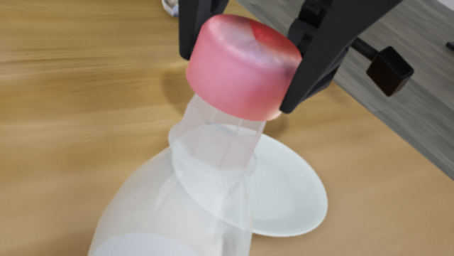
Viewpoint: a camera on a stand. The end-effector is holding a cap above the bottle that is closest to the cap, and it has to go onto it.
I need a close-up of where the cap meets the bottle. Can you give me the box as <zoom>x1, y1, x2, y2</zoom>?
<zoom>150, 20, 330, 200</zoom>
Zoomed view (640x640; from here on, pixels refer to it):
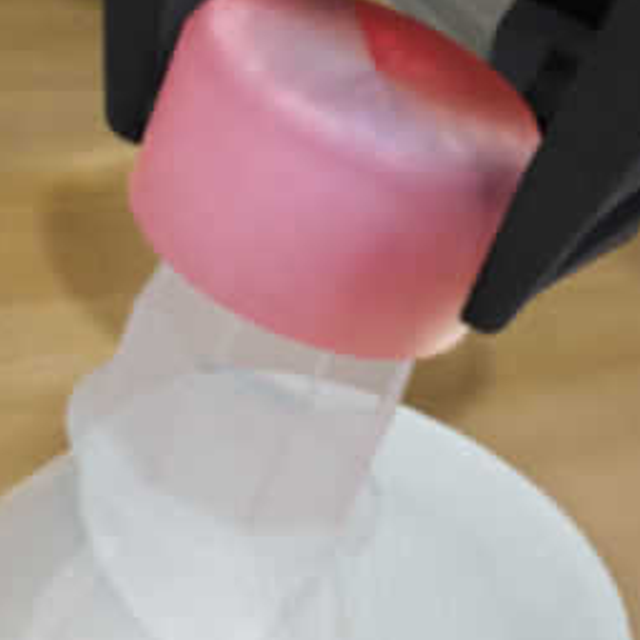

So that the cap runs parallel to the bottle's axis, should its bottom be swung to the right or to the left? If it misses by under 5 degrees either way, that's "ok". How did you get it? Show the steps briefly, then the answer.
Bottom at [303, 242]
10 mm back along its center line: [346, 144]
If it were straight, that would be at [344, 143]
The difference has a component of 2.3 px to the right
At about 11.99 px/mm, that's 2.3 / 11.99 = 0.2 mm
Its rear end leans asin(0.2 / 10) = 1° that way, so its bottom points to the left
=> ok

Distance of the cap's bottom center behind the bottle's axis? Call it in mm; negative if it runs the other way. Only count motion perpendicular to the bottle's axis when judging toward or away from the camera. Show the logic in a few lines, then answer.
Bottom at [303, 242], bottle at [277, 330]
Gap along the axis ≈ 11.7 mm
Pushed straight on, it lands at [258, 350]
Its miss has a component of 25.8 px toward the viewer
Scale that way ≈ 5.59 px/mm
Offset = 25.8 / 5.59 = 4.6 mm
=> -4.6

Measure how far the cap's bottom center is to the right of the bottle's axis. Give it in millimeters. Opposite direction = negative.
-0.8

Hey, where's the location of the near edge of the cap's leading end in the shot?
[266, 330]

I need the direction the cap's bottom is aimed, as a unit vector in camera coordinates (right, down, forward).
[-0.35, 0.78, 0.52]

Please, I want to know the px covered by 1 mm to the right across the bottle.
10.9

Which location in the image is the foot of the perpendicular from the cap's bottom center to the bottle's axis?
[321, 224]
